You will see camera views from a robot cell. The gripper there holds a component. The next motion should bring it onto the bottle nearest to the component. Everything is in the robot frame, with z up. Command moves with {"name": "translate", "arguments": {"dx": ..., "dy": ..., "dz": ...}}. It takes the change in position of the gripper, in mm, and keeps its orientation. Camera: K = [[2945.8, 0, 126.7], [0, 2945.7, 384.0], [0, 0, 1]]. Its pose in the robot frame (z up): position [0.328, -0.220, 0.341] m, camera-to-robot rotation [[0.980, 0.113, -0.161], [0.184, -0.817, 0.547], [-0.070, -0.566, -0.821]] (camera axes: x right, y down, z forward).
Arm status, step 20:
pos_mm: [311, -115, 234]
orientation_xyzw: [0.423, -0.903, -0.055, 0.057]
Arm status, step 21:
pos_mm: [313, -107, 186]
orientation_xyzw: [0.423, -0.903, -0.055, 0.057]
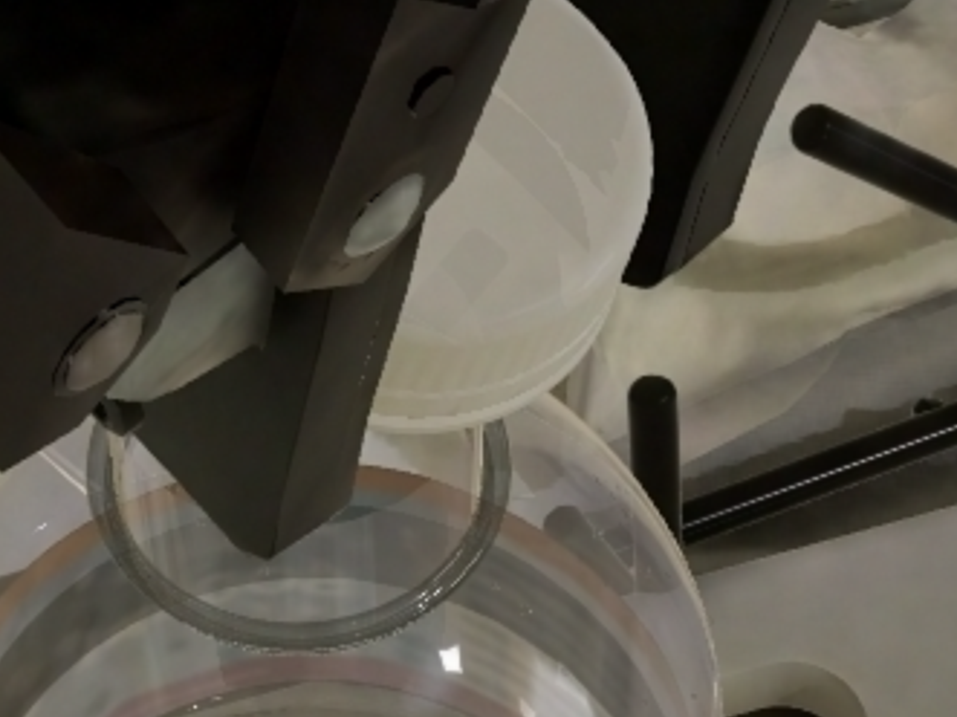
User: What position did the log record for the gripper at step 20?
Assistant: [311, -115, 234]
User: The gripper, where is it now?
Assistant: [313, -107, 186]
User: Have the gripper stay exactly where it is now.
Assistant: {"name": "translate", "arguments": {"dx": 0, "dy": 0, "dz": 0}}
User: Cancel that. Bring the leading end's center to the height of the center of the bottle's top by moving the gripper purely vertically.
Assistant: {"name": "translate", "arguments": {"dx": 0, "dy": 0, "dz": -17}}
